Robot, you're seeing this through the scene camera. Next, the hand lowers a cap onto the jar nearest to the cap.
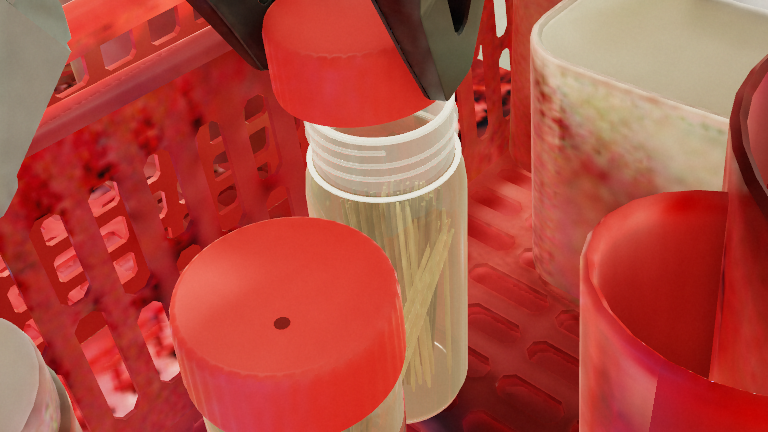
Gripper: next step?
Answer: Swing the cap's rear end 4° right, pivoting on its lower end. Move the cap 3 mm right and 4 mm to the near side. Then slide it straight on.
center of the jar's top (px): [379, 96]
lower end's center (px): [365, 73]
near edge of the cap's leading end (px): [369, 126]
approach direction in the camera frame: [0.06, 0.75, 0.66]
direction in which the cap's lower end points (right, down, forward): [0.12, 0.75, 0.65]
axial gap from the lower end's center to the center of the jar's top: 4 mm
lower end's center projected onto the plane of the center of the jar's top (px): [366, 87]
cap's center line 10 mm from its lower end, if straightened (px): [362, 34]
